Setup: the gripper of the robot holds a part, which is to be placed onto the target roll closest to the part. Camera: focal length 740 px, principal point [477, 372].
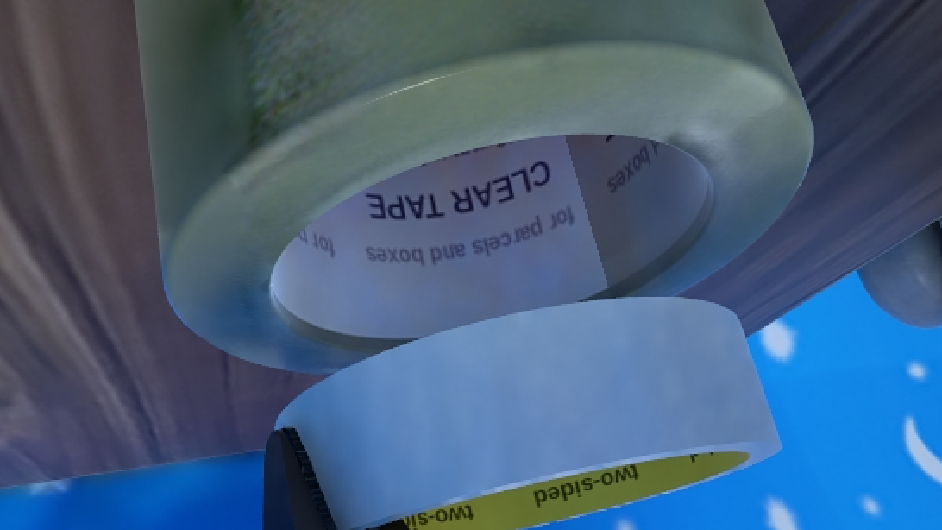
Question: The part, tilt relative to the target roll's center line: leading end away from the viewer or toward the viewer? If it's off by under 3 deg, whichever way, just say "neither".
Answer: neither

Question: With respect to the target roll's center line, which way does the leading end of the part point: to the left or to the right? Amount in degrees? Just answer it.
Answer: 0 deg

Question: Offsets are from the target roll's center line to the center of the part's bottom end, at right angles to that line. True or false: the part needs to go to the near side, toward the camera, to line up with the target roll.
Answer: True

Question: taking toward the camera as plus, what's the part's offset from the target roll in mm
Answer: -19.9 mm

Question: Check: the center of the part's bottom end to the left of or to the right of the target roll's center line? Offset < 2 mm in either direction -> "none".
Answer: left

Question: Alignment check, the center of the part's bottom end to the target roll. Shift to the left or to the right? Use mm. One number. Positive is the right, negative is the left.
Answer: 2.9
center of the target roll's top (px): [495, 272]
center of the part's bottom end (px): [509, 395]
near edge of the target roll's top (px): [452, 74]
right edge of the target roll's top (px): [798, 197]
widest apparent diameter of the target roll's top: 664 px
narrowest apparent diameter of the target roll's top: 286 px
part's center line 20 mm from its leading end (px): [531, 490]
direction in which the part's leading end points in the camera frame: [-0.21, -0.94, 0.28]
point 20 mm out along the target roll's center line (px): [519, 371]
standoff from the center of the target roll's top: 18.9 mm
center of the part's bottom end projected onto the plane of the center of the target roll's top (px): [489, 311]
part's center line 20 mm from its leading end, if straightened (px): [531, 490]
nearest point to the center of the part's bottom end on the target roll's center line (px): [517, 366]
